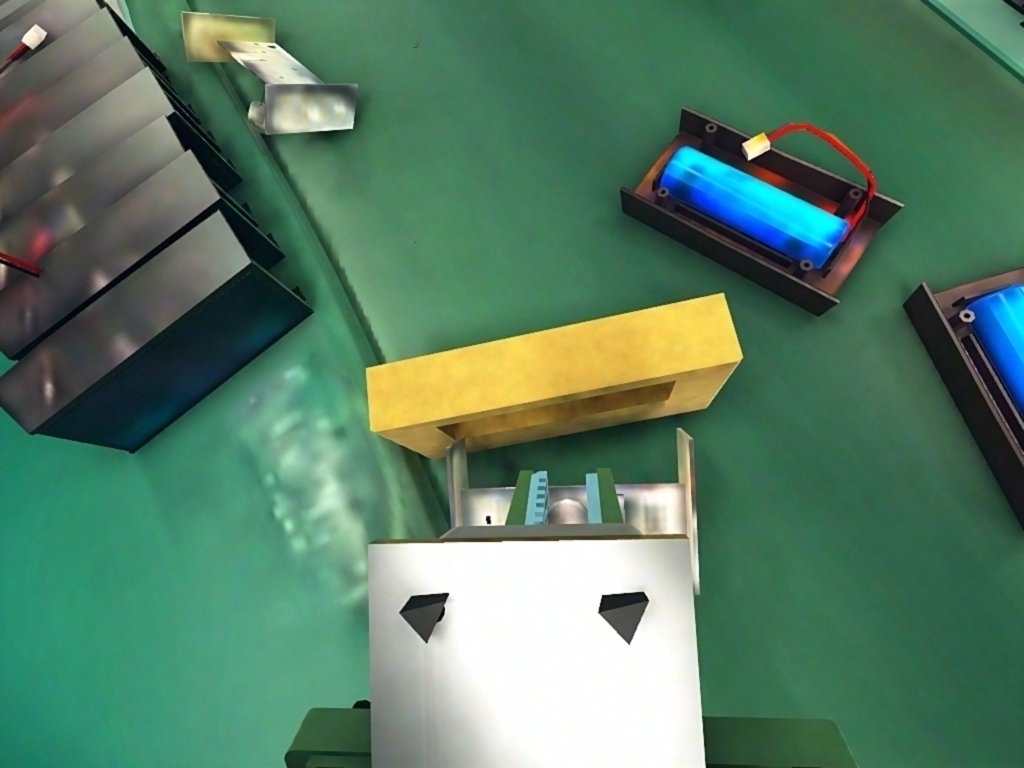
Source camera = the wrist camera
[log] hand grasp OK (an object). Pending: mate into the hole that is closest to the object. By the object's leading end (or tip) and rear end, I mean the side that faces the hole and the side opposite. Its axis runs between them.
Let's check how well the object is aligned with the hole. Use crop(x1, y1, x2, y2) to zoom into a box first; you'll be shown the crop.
crop(390, 120, 880, 610)
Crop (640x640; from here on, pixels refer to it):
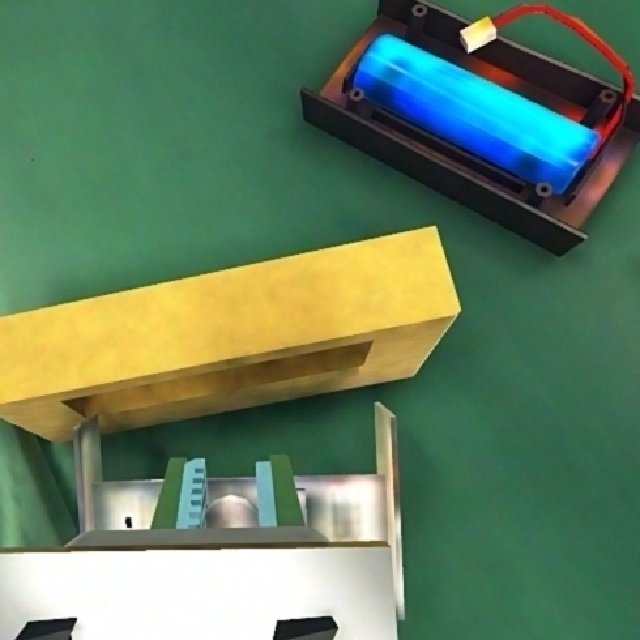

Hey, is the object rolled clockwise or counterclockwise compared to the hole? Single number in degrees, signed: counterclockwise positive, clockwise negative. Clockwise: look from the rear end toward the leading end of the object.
0

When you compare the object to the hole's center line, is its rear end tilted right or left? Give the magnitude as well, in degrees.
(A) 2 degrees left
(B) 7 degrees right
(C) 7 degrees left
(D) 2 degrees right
C
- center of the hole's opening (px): (217, 382)
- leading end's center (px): (230, 414)

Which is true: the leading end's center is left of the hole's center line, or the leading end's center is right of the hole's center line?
right

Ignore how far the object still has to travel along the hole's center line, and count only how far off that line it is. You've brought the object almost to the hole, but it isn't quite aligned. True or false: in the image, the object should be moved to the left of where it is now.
True

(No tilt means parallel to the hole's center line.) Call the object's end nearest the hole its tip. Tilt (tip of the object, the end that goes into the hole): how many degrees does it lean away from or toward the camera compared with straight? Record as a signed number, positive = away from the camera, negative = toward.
-21°
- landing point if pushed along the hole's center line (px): (224, 378)
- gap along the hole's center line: 8.8 mm
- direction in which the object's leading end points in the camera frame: [-0.06, -1.00, -0.06]
